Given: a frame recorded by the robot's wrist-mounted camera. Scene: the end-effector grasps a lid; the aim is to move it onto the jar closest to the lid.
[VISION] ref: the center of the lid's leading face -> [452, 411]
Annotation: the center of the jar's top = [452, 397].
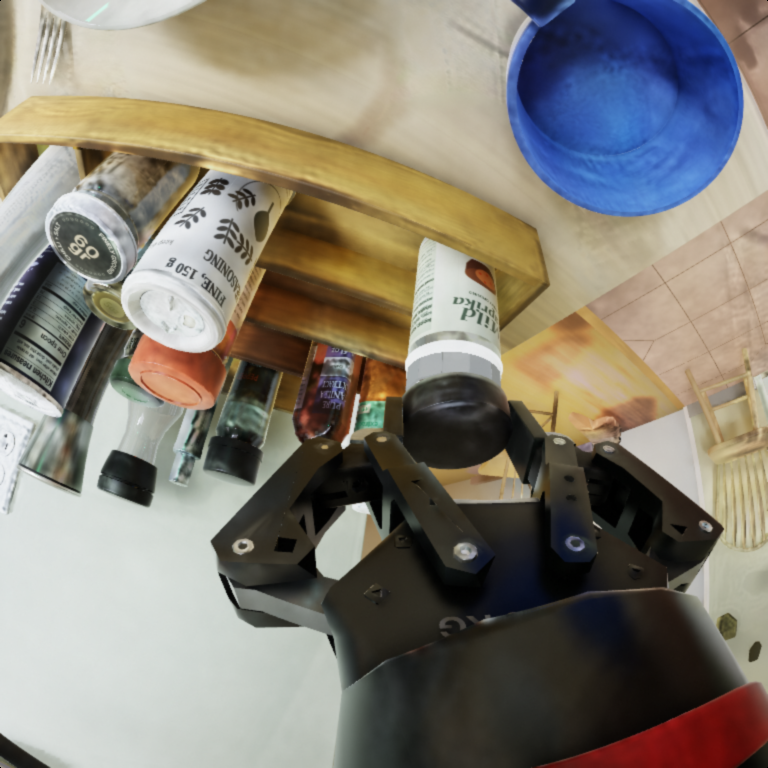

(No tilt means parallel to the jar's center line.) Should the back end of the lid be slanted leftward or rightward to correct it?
It should be slanted leftward.

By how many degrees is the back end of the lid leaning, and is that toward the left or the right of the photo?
6.9°, toward the right.

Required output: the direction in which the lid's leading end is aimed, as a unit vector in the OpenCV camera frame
[0.04, -0.71, 0.70]

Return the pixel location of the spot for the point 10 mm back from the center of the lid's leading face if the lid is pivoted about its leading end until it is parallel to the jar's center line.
[452, 431]

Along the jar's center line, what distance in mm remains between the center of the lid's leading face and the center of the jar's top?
7 mm

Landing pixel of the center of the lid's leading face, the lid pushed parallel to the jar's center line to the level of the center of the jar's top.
[453, 397]

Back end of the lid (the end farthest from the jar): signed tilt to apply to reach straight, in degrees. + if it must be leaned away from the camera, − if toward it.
14.5°

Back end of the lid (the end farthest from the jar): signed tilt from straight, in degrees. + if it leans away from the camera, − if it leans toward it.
-14.5°
